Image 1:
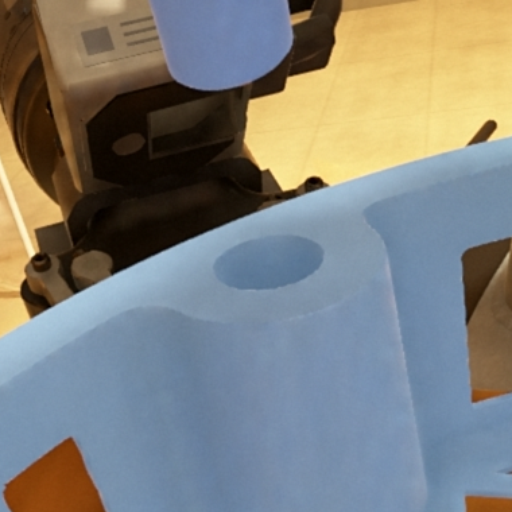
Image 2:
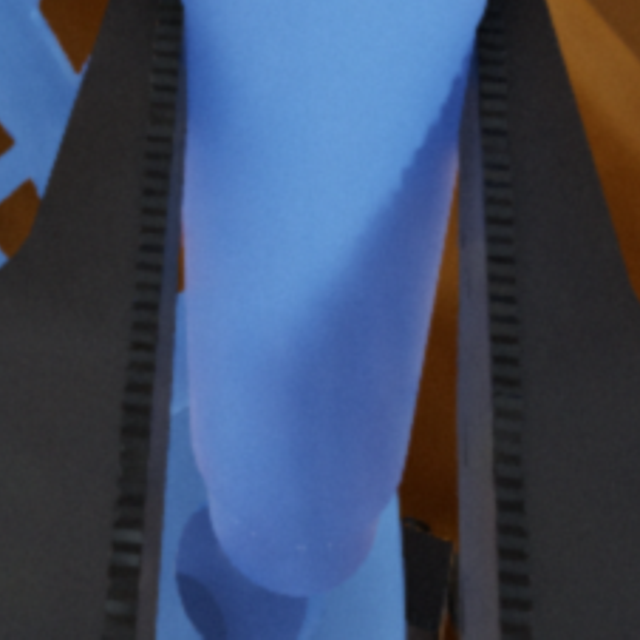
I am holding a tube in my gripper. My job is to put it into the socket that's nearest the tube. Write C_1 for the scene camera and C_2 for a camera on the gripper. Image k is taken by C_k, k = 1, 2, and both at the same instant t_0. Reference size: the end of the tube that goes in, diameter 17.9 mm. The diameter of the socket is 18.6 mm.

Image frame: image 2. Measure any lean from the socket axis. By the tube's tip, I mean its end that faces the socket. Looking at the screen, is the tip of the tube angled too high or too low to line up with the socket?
Too low
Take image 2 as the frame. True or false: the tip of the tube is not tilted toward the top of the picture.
True
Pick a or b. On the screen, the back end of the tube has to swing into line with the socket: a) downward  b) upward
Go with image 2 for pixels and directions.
a
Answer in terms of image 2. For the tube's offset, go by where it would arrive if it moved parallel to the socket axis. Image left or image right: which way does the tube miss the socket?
Image left
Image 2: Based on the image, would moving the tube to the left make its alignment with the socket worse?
Yes
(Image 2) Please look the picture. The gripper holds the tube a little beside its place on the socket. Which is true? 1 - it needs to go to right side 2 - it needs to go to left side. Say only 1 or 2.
1
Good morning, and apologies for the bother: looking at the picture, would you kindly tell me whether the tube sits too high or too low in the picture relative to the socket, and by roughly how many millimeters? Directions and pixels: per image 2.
Too high, by 2.2 mm
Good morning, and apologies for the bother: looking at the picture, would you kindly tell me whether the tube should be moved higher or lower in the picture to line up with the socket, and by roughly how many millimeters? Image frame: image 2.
Lower, by 2.2 mm
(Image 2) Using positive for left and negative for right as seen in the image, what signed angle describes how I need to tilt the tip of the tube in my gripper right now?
8°
